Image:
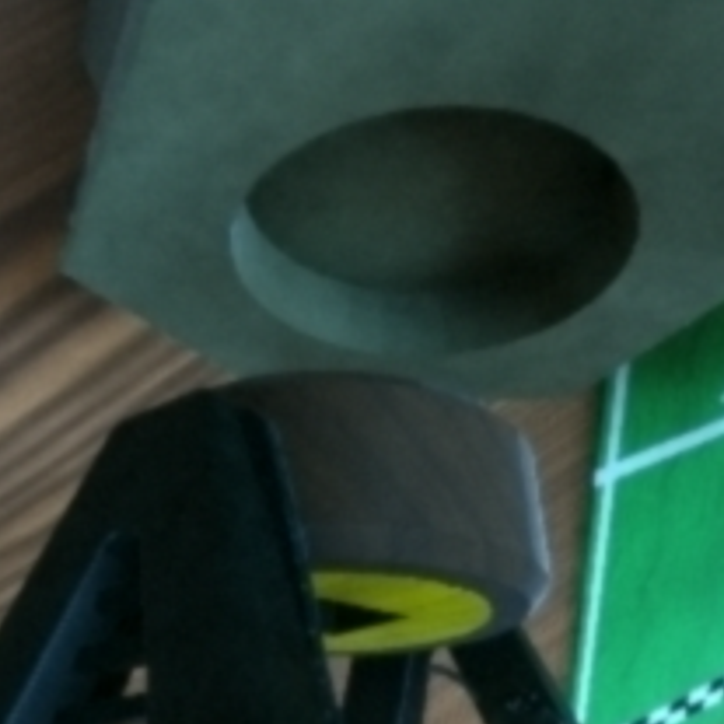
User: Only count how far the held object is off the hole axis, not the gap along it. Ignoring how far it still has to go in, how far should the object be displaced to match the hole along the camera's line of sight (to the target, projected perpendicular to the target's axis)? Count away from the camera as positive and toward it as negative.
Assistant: -14.1 mm
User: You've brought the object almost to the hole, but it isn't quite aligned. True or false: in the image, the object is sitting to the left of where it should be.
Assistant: True
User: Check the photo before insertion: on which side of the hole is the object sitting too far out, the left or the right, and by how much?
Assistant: The left, 14.3 mm
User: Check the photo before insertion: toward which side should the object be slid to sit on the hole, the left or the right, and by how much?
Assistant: The right, 14.3 mm
